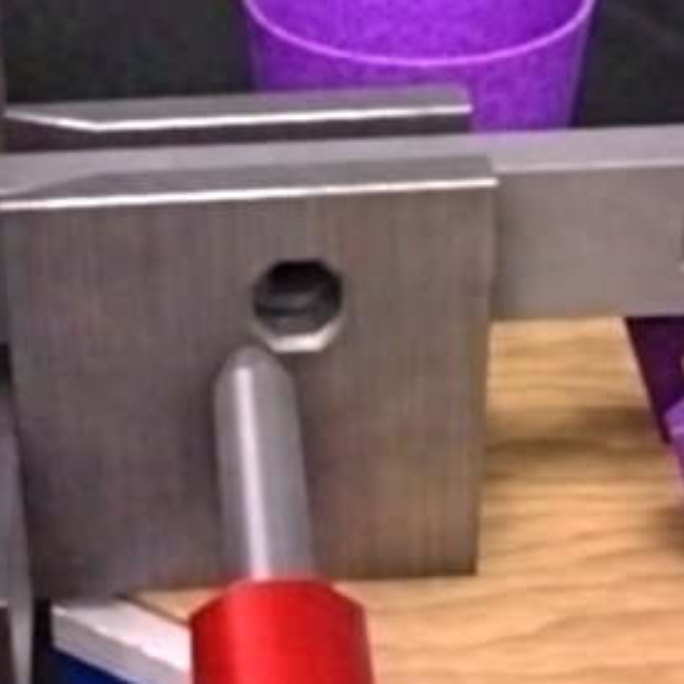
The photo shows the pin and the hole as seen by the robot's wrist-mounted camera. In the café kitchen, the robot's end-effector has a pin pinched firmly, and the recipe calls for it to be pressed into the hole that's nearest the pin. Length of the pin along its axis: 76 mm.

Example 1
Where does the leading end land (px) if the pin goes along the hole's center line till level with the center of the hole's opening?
(249, 346)
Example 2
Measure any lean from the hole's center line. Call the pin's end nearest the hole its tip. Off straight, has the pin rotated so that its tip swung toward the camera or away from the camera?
Toward the camera
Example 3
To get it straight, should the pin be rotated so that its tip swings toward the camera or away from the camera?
Away from the camera
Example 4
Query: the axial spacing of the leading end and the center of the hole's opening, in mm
2.3
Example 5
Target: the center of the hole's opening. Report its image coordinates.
(299, 303)
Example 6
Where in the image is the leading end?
(250, 358)
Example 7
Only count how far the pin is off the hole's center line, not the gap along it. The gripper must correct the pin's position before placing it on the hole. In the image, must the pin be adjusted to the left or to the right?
To the right
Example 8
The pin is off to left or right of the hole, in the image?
Left
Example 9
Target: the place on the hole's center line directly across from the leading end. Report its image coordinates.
(301, 316)
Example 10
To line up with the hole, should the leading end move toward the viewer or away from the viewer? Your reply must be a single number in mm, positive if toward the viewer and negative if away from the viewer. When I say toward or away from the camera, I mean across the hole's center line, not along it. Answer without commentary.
4.4
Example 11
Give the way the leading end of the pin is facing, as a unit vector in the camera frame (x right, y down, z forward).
[-0.04, -0.70, 0.71]
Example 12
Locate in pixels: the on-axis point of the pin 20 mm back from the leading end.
(265, 513)
